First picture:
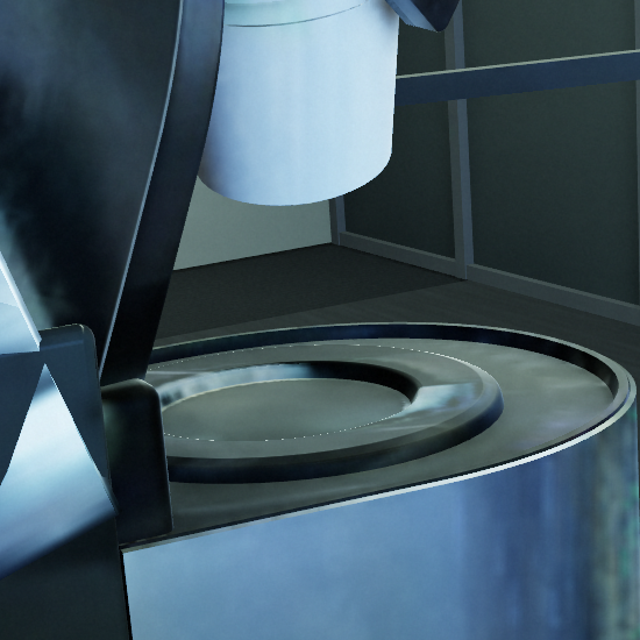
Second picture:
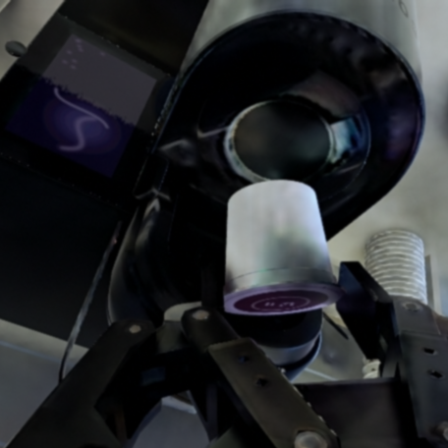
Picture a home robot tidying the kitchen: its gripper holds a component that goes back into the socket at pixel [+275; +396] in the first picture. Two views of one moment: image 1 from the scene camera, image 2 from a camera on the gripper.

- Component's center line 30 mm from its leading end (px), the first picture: (281, 10)
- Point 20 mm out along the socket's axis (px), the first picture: (267, 294)
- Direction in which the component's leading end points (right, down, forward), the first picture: [0.14, 0.78, 0.61]

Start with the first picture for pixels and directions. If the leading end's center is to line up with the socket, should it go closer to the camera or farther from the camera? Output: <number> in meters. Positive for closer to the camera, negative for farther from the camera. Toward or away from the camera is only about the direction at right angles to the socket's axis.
0.0073

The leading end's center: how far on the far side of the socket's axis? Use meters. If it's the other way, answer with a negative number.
0.0073

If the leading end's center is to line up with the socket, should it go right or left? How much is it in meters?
Left, 0.0067 m
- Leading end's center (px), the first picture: (292, 159)

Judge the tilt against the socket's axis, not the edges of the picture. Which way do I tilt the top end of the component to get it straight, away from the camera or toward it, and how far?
Away from the camera, 21 degrees
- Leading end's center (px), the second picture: (271, 200)
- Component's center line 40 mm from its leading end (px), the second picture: (279, 292)
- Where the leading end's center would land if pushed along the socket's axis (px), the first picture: (309, 383)
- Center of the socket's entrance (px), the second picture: (279, 149)
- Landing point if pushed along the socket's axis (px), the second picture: (282, 133)
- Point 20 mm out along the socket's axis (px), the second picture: (275, 177)

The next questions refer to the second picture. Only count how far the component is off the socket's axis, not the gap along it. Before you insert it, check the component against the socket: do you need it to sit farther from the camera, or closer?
Farther

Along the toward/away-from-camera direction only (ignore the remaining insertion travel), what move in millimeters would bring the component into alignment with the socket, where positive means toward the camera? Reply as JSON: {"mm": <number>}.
{"mm": -9.9}
